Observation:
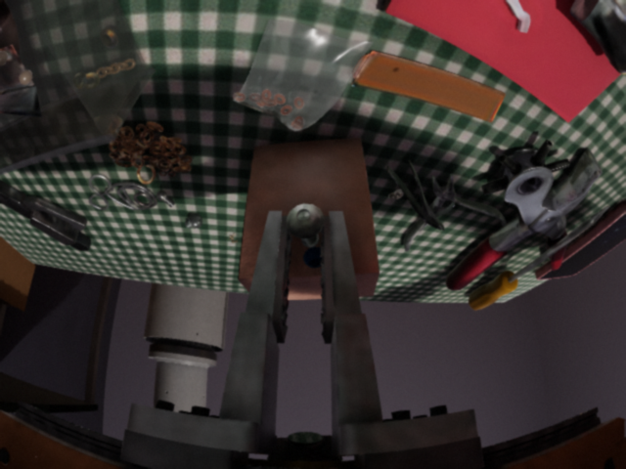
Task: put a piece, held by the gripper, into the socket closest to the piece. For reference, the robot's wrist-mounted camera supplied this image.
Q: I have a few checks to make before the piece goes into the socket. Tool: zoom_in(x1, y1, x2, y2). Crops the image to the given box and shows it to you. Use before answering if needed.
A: zoom_in(250, 200, 350, 300)
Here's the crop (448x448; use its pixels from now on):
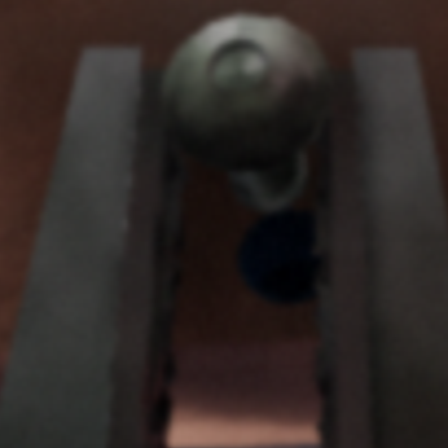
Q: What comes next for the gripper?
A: It's lined up and straight, so guide it straight in.
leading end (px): [270, 177]
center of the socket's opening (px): [290, 255]
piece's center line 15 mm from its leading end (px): [239, 71]
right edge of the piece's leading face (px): [309, 168]
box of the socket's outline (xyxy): [244, 213, 336, 298]
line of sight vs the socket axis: 25°
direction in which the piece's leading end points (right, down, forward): [0.13, 0.49, 0.86]
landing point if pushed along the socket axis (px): [287, 257]
